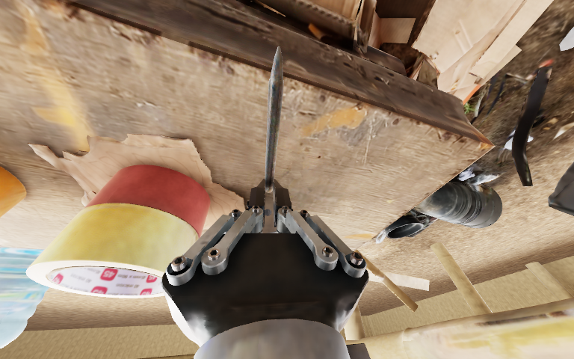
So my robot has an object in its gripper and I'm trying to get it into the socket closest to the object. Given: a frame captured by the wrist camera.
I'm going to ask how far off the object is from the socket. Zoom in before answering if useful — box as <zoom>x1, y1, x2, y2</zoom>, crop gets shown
<zoom>210, 140, 310, 240</zoom>
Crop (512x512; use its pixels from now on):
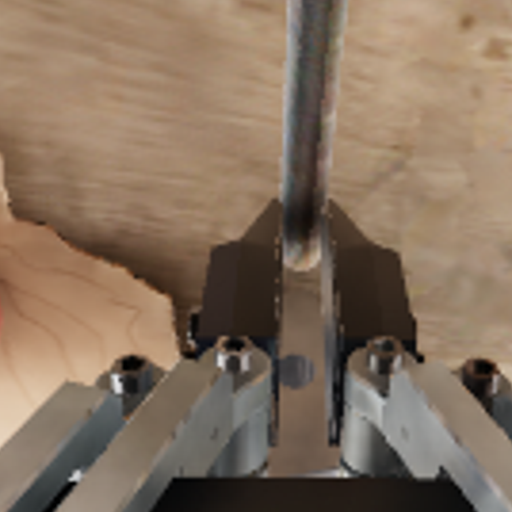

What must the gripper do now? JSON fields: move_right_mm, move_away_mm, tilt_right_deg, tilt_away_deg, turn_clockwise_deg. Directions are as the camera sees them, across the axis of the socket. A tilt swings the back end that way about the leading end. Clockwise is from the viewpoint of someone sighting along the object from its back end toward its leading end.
{"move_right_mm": 1.0, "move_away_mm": -5.4, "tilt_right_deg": 0, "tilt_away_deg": 8, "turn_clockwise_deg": 0}
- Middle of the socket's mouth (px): x=294, y=370
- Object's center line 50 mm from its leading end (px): x=312, y=94
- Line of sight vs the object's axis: 34°
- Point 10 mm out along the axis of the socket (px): x=296, y=346
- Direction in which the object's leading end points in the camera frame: [-0.12, 0.61, 0.79]
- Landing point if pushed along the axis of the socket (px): x=292, y=352
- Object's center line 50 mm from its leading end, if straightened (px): x=314, y=68
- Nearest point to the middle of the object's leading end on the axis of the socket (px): x=303, y=275
